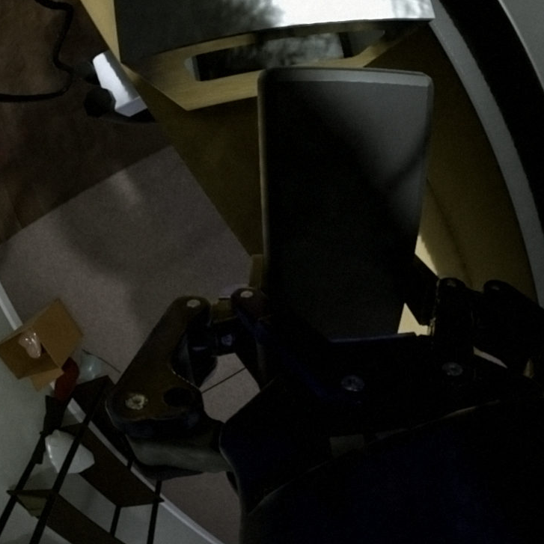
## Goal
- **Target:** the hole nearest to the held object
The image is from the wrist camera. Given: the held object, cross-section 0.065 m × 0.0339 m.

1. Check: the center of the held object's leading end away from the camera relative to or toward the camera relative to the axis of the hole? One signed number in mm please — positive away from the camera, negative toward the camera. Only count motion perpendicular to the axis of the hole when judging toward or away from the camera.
5.9
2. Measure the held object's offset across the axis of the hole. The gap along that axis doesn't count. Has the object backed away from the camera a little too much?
Yes
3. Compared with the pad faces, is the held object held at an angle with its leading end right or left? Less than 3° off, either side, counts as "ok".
ok
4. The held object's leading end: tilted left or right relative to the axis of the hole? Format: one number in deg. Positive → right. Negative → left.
11
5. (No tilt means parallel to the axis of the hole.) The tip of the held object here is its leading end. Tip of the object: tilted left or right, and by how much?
Right by 11°
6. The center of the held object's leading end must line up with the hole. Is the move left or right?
left
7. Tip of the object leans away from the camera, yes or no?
No
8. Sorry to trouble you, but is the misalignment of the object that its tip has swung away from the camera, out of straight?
No
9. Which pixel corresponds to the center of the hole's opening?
(283, 54)
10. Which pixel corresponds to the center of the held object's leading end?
(343, 67)
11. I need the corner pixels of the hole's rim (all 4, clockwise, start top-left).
(180, 58), (390, 29), (355, 57), (197, 83)
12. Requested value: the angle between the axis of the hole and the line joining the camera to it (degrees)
75°
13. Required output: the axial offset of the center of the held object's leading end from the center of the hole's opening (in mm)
8.2 mm
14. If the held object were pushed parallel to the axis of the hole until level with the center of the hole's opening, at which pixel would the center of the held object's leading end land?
(339, 48)
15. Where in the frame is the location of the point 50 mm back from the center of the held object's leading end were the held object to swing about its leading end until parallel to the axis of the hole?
(366, 194)
